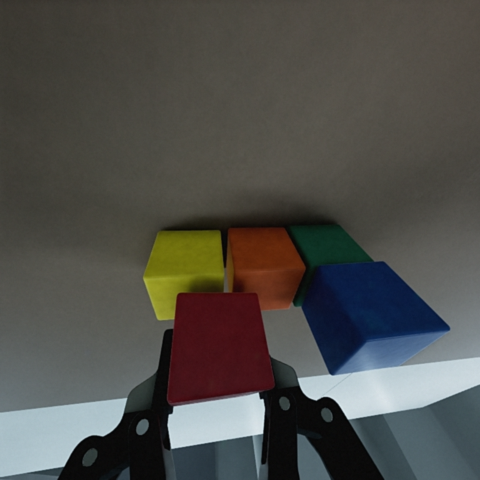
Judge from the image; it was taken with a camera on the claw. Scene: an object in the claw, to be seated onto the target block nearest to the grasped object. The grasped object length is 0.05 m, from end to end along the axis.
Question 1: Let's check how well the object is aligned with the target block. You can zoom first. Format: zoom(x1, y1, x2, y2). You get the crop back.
zoom(70, 200, 320, 450)
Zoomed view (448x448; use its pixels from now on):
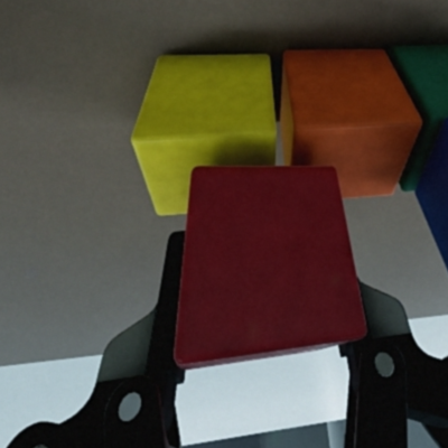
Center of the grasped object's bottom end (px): [257, 192]
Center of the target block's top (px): [211, 178]
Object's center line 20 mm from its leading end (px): [259, 248]
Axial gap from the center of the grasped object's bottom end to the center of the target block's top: 5.3 mm
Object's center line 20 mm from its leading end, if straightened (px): [259, 244]
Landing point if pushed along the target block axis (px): [257, 181]

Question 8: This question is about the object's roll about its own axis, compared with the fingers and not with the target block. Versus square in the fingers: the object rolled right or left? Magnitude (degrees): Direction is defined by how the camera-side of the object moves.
10° right

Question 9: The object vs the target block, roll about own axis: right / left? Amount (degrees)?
9° right

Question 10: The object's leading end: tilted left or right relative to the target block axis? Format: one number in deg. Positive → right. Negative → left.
-1

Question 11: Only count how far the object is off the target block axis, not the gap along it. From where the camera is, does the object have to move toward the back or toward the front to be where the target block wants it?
front

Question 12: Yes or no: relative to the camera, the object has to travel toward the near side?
Yes

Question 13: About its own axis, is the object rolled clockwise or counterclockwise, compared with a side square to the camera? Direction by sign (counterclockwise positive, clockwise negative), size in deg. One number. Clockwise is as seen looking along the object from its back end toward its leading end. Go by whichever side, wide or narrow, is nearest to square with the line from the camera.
-9

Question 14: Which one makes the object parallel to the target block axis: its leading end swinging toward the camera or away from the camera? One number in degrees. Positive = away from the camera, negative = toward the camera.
11

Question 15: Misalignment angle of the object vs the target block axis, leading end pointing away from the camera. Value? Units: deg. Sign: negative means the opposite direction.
-11
